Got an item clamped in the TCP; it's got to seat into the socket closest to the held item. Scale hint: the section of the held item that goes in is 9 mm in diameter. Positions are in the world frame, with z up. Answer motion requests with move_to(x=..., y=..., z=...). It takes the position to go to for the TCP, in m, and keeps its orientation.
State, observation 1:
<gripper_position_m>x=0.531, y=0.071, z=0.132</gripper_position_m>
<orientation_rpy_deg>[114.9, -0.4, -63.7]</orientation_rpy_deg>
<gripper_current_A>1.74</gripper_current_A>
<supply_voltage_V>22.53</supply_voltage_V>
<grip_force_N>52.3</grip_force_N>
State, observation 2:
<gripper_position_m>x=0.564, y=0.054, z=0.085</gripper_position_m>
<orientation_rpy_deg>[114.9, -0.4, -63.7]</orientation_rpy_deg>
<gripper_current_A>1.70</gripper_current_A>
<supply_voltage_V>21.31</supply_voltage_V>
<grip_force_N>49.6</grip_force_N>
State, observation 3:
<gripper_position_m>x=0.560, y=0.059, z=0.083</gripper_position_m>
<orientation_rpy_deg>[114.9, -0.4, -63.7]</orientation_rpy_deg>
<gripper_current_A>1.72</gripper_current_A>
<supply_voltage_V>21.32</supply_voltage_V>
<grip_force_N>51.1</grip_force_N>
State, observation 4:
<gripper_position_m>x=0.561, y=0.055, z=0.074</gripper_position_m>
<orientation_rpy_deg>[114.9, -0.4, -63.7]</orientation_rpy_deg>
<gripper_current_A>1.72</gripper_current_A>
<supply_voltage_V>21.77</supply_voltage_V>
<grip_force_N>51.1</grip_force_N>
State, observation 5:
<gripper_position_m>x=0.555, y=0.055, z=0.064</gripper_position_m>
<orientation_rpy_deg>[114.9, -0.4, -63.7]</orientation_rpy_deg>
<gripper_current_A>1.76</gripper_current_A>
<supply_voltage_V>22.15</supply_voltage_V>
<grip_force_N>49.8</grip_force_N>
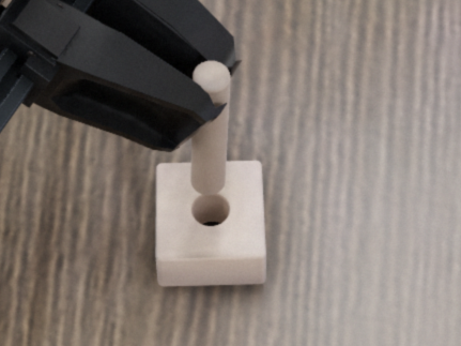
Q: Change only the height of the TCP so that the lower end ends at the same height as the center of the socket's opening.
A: move_to(x=0.555, y=0.055, z=0.049)
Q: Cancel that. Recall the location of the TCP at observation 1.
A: x=0.531, y=0.071, z=0.132
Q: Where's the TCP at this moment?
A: x=0.555, y=0.055, z=0.064
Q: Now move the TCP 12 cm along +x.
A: move_to(x=0.675, y=0.055, z=0.064)
